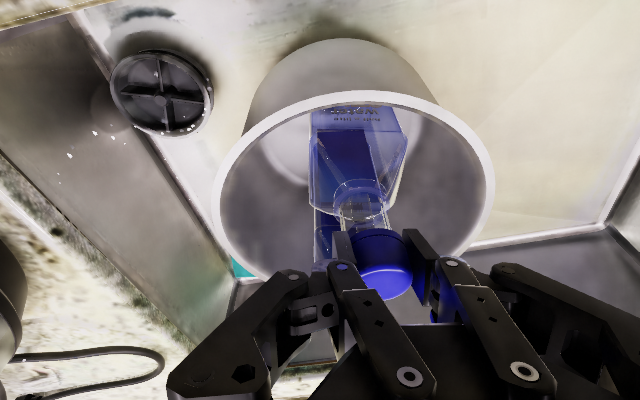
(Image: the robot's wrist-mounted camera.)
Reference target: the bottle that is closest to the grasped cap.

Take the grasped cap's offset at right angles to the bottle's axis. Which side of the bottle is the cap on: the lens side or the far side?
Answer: the far side
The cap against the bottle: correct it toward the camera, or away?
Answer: toward the camera
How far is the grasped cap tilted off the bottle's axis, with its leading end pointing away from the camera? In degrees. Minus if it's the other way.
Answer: -1
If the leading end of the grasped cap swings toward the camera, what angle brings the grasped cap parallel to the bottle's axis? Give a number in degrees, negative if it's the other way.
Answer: -1
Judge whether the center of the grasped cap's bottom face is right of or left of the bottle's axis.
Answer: right
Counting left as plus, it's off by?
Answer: -2.7 mm
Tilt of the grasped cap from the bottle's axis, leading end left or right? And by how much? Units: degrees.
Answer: 0°
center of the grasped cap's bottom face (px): [373, 248]
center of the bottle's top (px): [366, 236]
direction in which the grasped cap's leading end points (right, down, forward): [-0.04, -0.67, 0.74]
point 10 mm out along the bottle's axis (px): [369, 251]
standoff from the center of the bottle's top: 0.35 cm
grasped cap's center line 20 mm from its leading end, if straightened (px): [380, 281]
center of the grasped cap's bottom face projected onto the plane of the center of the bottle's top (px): [372, 243]
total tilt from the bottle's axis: 1°
